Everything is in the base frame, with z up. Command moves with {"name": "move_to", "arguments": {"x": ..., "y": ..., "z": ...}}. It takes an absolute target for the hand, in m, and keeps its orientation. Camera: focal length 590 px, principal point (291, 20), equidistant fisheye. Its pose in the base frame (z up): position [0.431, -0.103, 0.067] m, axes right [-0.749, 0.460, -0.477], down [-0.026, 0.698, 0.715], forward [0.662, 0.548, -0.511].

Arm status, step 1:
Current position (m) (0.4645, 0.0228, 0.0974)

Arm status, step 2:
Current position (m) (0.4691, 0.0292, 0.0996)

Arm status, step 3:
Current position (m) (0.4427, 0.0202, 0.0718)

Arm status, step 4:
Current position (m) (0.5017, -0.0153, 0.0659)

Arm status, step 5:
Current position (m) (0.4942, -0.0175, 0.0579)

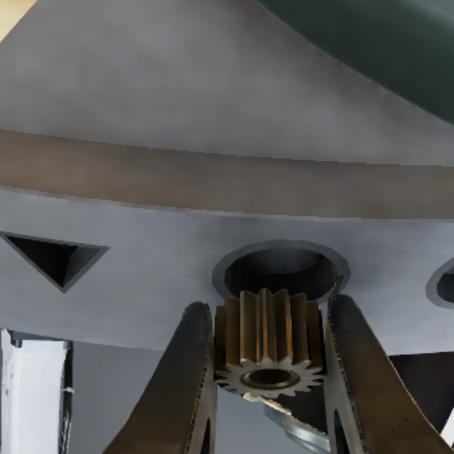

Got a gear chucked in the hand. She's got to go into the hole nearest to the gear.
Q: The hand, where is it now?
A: (0.4942, -0.0175, 0.0579)
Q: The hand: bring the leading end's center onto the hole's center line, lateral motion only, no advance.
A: {"name": "move_to", "arguments": {"x": 0.4917, "y": -0.0180, "z": 0.0559}}
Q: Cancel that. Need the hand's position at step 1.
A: (0.4645, 0.0228, 0.0974)
